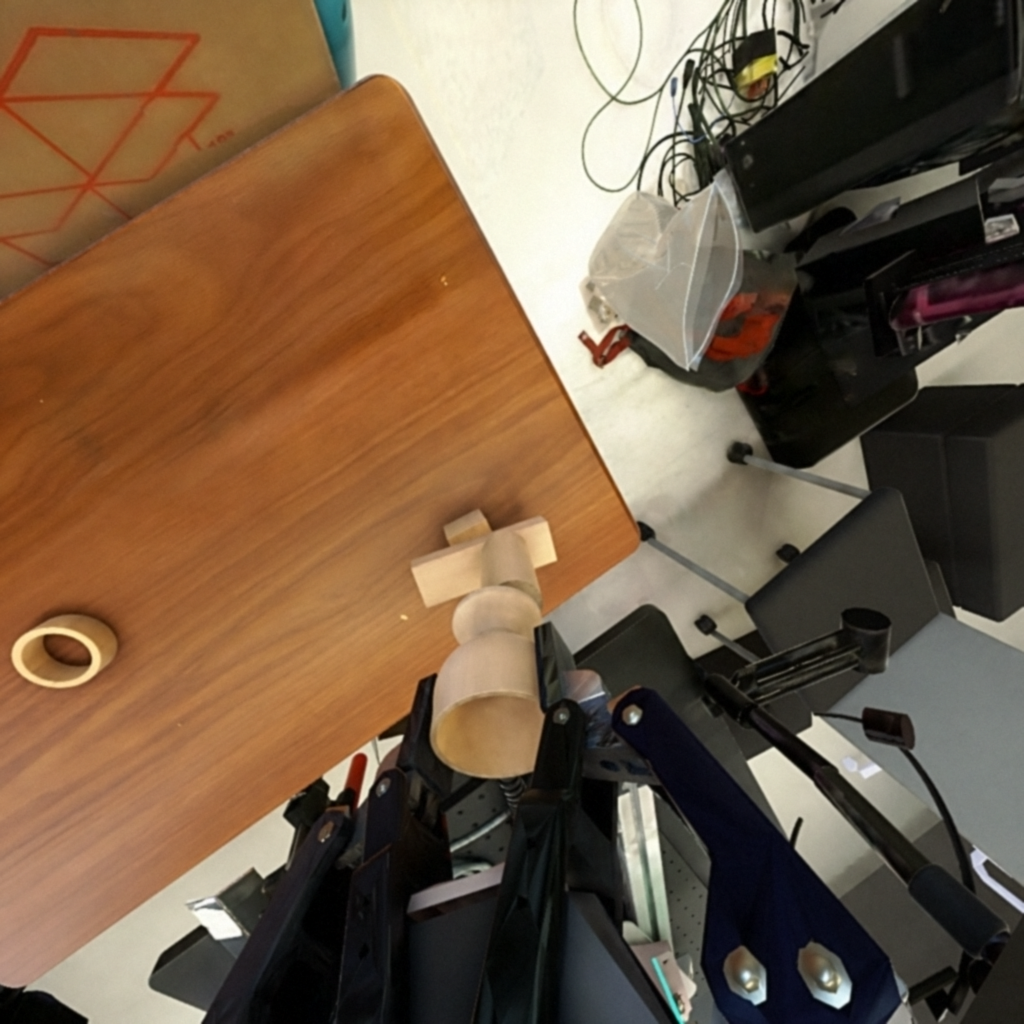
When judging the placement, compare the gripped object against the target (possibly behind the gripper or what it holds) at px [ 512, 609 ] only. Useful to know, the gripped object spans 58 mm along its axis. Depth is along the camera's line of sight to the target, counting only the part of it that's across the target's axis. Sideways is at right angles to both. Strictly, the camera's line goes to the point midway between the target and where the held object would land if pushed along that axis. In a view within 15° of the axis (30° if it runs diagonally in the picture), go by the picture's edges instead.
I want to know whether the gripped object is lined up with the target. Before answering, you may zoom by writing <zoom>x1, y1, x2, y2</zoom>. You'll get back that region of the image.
<zoom>390, 570, 610, 790</zoom>
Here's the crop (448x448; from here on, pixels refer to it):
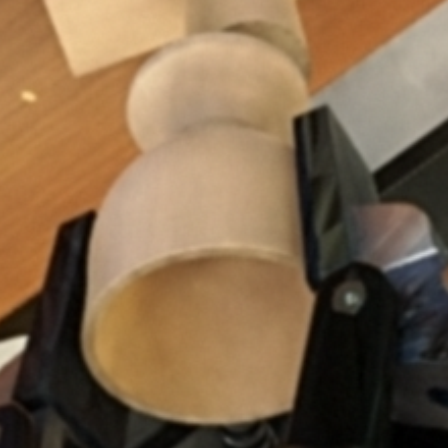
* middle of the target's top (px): (250, 79)
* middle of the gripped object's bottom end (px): (218, 101)
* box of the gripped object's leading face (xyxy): [128, 29, 306, 166]
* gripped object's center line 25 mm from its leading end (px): (220, 187)
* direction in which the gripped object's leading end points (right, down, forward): [-0.05, -0.44, 0.89]
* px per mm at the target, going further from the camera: 3.6
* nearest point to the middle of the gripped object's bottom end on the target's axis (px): (256, 91)
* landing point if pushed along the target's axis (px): (213, 89)

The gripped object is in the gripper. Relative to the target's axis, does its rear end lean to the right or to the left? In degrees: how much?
14° left

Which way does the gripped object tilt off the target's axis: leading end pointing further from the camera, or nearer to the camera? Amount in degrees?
6° nearer

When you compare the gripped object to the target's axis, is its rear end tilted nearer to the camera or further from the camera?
further
